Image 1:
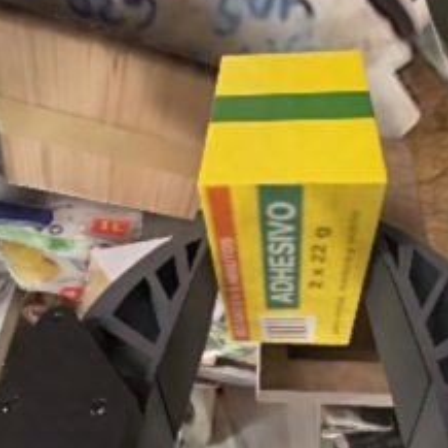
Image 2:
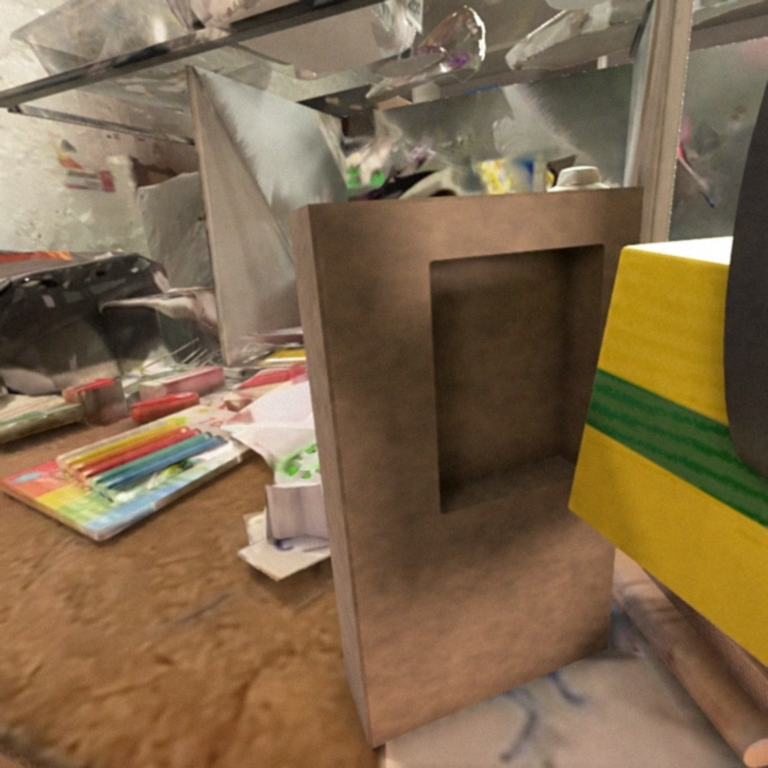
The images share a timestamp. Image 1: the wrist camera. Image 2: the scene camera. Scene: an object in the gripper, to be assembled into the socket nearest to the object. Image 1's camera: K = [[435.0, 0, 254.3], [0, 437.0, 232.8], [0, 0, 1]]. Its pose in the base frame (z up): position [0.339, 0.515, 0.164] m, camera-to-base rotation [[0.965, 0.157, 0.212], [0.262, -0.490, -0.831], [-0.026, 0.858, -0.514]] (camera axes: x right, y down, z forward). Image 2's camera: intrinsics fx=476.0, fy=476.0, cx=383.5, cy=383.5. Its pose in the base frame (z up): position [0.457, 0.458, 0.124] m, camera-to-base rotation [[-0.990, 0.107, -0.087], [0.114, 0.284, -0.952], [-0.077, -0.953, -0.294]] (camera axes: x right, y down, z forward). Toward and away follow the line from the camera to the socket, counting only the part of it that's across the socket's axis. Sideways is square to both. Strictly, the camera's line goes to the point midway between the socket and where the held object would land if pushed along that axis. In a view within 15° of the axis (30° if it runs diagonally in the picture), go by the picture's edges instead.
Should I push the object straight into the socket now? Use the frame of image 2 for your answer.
No. Swing the object's back end 6° toward the top of the picture and 10° to the near side, pivoting on its leading end. Move the object 10.9 mm toward the bottom of the picture and 19.8 mm to the near side. Then slide it straight in.
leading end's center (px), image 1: [289, 278]
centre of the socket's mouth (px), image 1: [337, 293]
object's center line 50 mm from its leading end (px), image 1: [287, 185]
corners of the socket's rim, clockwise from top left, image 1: [286, 232], [380, 236], [397, 363], [287, 359]
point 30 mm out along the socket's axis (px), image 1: [353, 260]
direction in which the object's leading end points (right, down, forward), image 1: [0.07, 0.64, 0.76]
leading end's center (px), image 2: [659, 375]
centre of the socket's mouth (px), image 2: [521, 381]
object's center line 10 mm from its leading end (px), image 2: [706, 393]
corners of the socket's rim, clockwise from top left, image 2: [428, 260], [604, 243], [591, 473], [440, 515]
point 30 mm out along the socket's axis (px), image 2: [625, 424]
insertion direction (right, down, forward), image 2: [-0.34, -0.25, 0.91]
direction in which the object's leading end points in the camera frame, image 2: [-0.45, -0.38, 0.81]
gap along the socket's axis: 16.7 mm
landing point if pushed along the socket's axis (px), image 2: [600, 358]
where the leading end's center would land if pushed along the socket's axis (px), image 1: [284, 295]
